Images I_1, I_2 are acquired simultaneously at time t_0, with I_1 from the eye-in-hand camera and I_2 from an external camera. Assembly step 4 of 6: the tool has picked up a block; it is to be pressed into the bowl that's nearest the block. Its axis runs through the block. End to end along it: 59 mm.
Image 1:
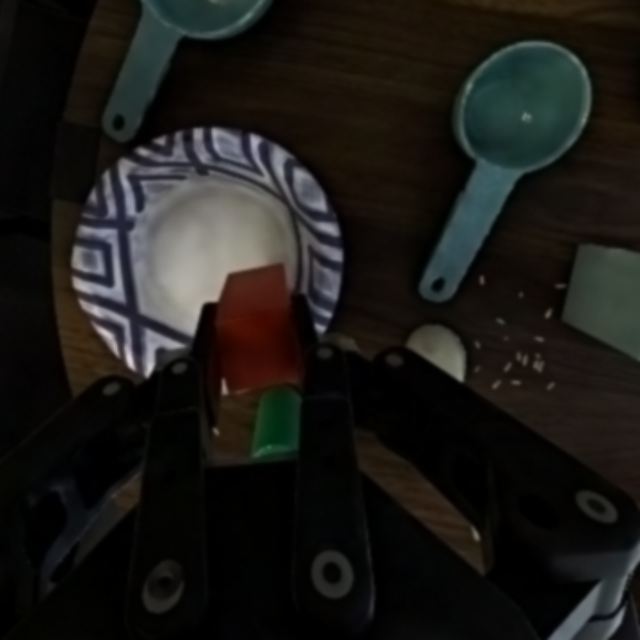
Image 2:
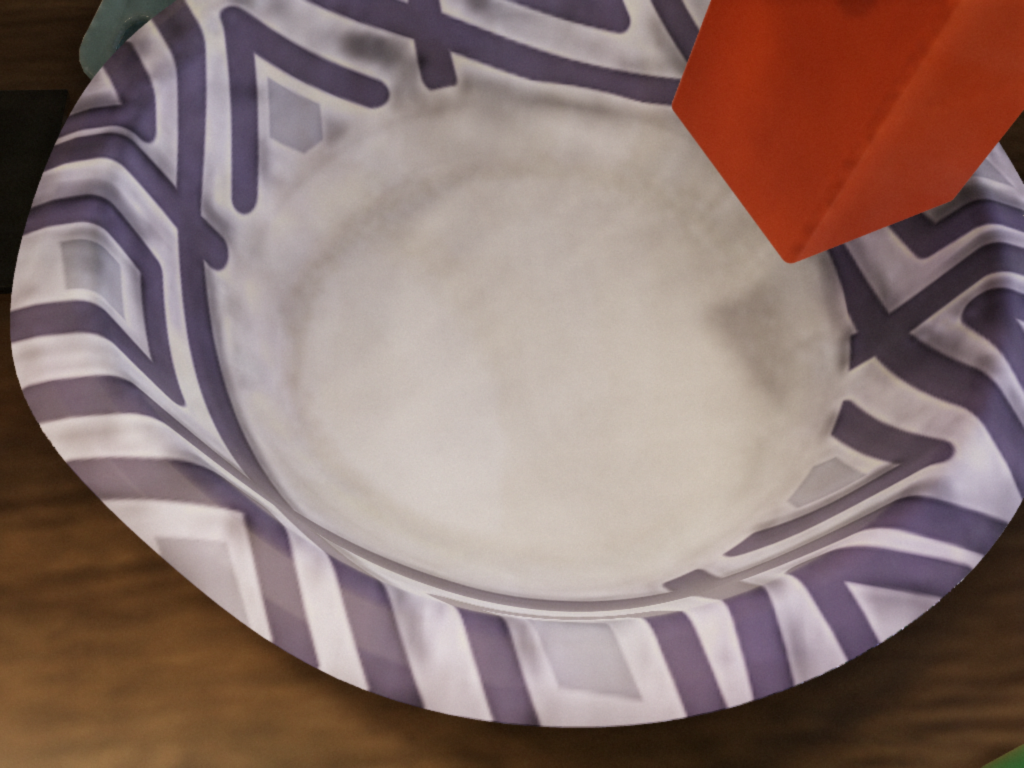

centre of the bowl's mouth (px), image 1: (204, 267)
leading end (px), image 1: (261, 294)
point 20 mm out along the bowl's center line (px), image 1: (195, 275)
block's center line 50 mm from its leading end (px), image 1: (258, 339)
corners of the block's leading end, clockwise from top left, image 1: (227, 273), (283, 261), (295, 315), (239, 326)
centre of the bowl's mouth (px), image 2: (555, 200)
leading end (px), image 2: (809, 155)
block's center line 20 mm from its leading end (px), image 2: (871, 46)
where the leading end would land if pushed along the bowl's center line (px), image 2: (784, 217)
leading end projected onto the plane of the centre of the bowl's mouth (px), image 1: (263, 288)
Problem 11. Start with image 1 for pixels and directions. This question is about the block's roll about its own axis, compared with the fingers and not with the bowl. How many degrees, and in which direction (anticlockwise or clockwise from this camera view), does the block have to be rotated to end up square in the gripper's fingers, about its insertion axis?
7°, clockwise
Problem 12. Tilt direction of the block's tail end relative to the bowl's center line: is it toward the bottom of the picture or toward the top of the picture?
down
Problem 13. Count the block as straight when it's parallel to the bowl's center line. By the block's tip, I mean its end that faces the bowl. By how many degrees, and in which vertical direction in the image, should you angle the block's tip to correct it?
5° down
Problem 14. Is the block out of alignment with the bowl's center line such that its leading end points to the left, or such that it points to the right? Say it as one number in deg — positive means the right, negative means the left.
-3
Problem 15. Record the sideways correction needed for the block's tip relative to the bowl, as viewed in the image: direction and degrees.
Right, 3°
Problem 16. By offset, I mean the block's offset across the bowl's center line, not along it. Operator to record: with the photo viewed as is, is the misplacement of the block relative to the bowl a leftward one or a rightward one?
Rightward
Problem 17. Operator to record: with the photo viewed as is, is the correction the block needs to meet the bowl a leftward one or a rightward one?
Leftward
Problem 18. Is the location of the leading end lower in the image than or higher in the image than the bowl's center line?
lower
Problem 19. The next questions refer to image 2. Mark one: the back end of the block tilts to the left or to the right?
right
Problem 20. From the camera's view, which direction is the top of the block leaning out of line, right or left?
Right
